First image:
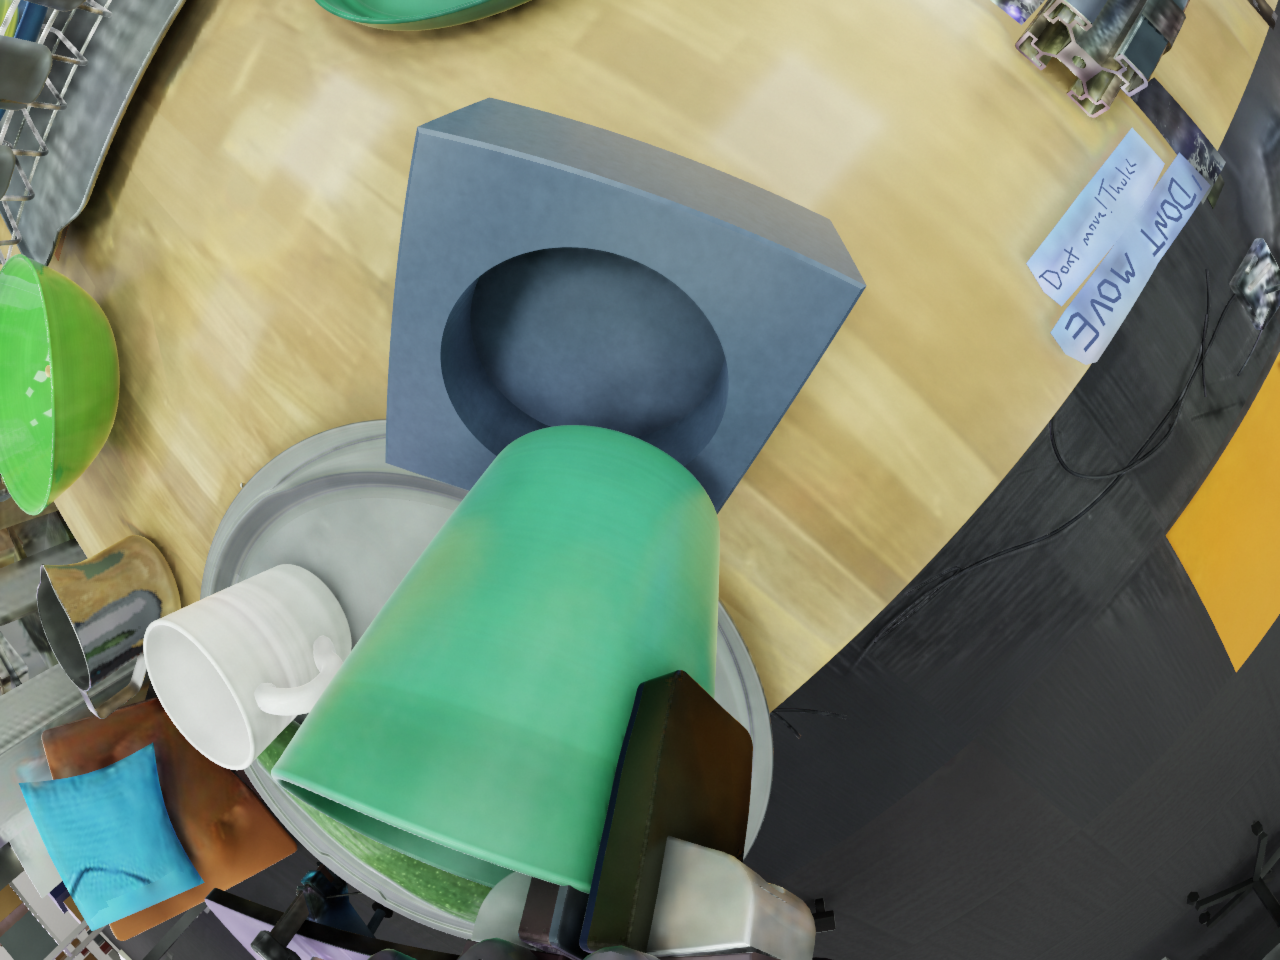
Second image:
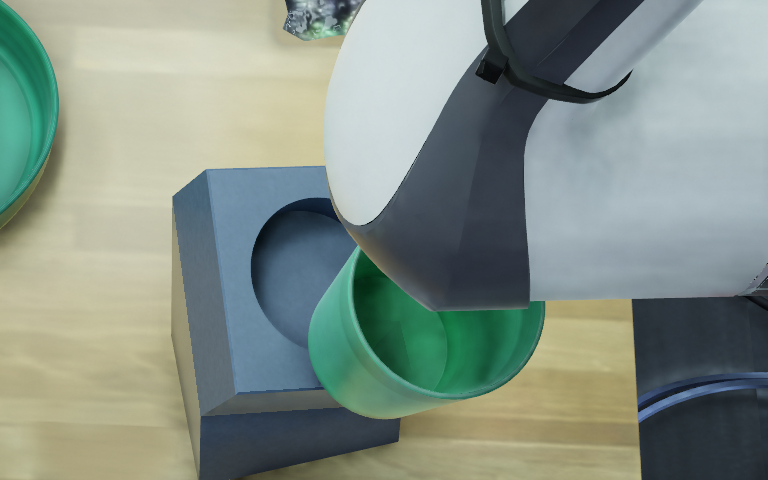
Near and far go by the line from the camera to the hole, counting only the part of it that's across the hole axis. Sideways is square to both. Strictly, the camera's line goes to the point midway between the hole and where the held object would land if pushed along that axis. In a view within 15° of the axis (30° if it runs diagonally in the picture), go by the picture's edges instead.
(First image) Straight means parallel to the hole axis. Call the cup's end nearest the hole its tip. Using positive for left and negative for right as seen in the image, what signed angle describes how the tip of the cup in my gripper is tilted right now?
-6°

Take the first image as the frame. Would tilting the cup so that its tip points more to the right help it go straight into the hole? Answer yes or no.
no

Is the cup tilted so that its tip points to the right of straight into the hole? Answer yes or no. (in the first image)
yes

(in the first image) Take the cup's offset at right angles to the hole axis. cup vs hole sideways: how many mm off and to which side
11.9 mm, right

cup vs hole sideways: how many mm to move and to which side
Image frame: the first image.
11.9 mm, left

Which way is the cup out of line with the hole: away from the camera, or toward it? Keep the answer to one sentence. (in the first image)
It is out of line away from the camera.

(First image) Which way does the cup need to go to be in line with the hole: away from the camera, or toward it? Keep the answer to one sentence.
It needs to go toward the camera.
